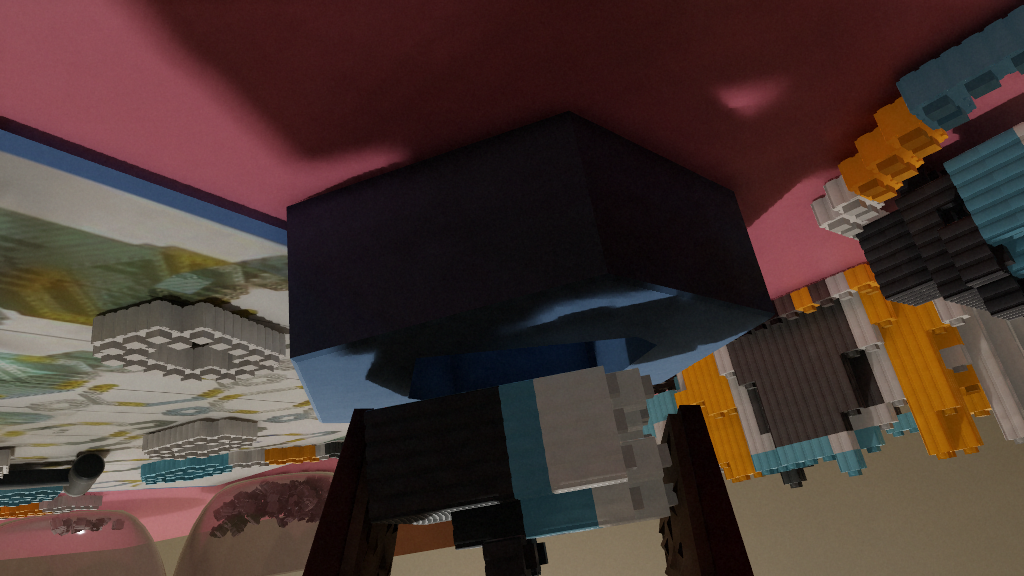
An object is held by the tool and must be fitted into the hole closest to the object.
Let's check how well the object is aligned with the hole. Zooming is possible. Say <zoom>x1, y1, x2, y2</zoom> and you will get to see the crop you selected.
<zoom>180, 106, 650, 576</zoom>
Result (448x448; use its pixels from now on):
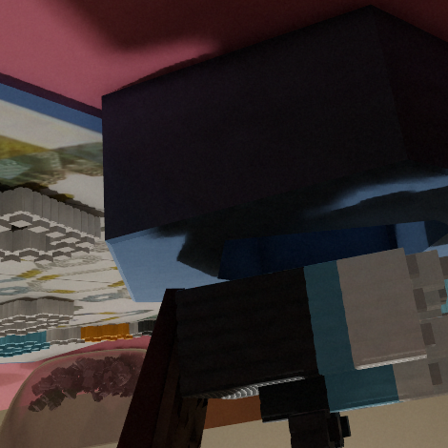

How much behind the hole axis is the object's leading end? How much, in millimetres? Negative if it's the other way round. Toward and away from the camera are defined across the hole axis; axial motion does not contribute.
-9.0

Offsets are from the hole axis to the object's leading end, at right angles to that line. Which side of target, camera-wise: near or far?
Near.

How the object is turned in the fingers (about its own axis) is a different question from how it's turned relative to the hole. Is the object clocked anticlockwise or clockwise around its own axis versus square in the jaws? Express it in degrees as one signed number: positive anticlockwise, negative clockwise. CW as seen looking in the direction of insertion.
7

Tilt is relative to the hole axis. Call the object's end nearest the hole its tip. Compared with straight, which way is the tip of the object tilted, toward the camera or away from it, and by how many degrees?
Away from the camera, 2°

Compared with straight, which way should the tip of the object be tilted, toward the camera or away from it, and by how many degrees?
Toward the camera, 2°

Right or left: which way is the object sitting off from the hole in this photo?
left

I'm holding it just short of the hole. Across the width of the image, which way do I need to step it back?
To the right.

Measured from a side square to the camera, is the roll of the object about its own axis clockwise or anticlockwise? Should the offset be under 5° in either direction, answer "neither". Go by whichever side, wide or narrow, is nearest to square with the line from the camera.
Anticlockwise

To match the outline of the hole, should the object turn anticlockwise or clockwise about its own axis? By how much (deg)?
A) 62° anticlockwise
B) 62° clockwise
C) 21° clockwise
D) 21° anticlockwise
C

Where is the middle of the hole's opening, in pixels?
(330, 256)

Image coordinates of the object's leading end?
(326, 286)

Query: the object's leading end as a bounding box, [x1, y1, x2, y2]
[184, 246, 445, 313]

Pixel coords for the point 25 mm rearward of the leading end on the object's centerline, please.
(347, 421)

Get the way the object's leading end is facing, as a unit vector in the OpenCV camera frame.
[-0.15, -0.91, 0.39]

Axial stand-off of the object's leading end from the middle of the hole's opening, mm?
7.8 mm

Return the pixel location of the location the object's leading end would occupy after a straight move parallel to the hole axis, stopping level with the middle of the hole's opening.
(320, 248)
